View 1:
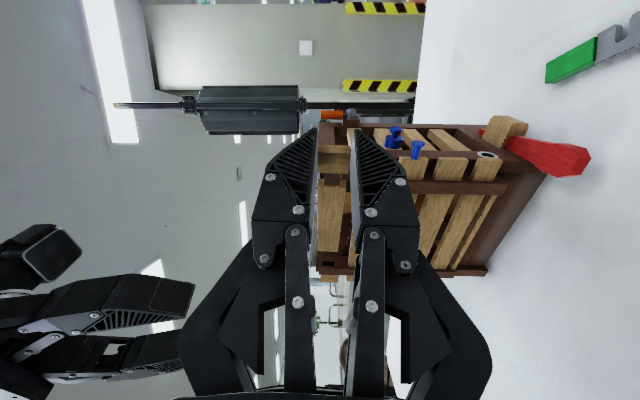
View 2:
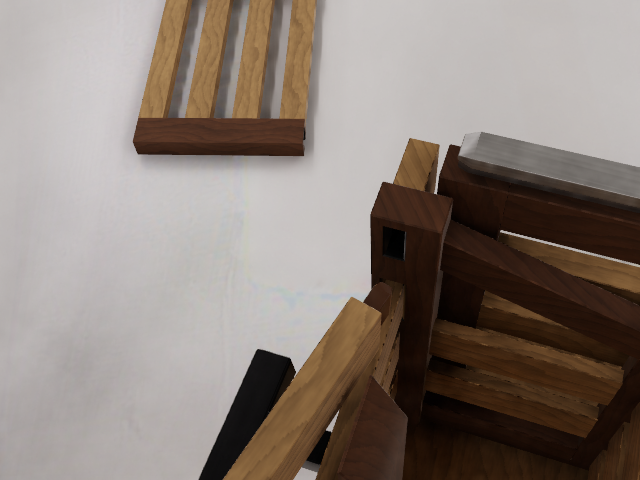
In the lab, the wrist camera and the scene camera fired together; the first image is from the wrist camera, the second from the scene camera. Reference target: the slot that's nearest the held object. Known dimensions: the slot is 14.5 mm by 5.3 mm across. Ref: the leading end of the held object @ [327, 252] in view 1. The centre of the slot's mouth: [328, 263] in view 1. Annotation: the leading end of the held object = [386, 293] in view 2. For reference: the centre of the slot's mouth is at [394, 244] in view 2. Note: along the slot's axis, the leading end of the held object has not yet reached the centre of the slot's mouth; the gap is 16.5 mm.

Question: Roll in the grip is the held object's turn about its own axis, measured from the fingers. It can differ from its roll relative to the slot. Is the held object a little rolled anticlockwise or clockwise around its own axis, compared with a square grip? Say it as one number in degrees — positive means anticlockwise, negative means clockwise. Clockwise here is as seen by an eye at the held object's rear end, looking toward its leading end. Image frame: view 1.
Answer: -1
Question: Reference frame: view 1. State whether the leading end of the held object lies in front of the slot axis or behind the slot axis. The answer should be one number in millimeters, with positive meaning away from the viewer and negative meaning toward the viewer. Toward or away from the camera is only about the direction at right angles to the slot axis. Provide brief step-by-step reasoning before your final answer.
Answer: View 1: leading end at [327, 252], slot at [328, 263]
View 2: leading end at [386, 293], slot at [394, 244]
Let g be the gap along the axis, d the offset away from view 1's camera, and s the offset to the right in view 1
s ≈ -2.0 mm
In view 1 it looks 12.3 mm out along the axis: 0.62 g + 0.78 d = 12.3
In view 2 it looks 13.0 mm out along the axis: 0.86 g - 0.06 d + 0.51 s = 13.0
Solving: g = 16.5 mm, d = 2.7 mm
=> 2.7
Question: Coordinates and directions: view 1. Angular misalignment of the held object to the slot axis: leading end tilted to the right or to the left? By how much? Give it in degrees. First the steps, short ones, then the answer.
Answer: Leading end at [327, 252]
50 mm back along its center line: [329, 228]
If it were straight, that would be at [329, 218]
The difference has a component of 0.5 px to the right
At about 1.01 px/mm, that's 0.5 / 1.01 = 0.5 mm
Its rear end leans asin(0.5 / 50) = 1° that way, so its leading end points to the left
=> Left, 1 degree
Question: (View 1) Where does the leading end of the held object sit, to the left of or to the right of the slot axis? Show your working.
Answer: Leading end at [327, 252], slot at [328, 263]
Gap along the axis ≈ 16.5 mm
Pushed straight in, it lands at [327, 261]
Its miss has a component of 1.7 px to the left
Scale that way ≈ 0.85 px/mm
Offset = 1.7 / 0.85 = 2.0 mm
=> Left
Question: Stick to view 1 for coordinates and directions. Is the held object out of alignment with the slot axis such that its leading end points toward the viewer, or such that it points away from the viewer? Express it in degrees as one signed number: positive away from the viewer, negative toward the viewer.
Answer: 14
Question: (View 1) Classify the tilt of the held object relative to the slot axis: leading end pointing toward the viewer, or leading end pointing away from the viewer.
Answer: Away
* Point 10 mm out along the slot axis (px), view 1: [329, 258]
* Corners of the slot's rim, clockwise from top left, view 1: [322, 261], [335, 261], [335, 265], [322, 265]
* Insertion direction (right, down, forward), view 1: [-0.01, 0.82, 0.58]
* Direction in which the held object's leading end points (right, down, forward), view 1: [0.00, 0.66, 0.76]
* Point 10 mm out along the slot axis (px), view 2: [383, 274]
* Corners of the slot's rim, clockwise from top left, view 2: [384, 227], [404, 232], [403, 260], [383, 255]
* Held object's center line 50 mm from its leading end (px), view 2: [279, 450]
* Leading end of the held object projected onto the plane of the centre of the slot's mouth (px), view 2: [403, 243]
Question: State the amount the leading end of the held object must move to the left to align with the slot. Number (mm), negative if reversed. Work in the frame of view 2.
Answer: 2.4
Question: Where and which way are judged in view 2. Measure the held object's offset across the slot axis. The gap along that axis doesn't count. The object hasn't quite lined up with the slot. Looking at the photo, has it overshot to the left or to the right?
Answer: It has overshot to the right.
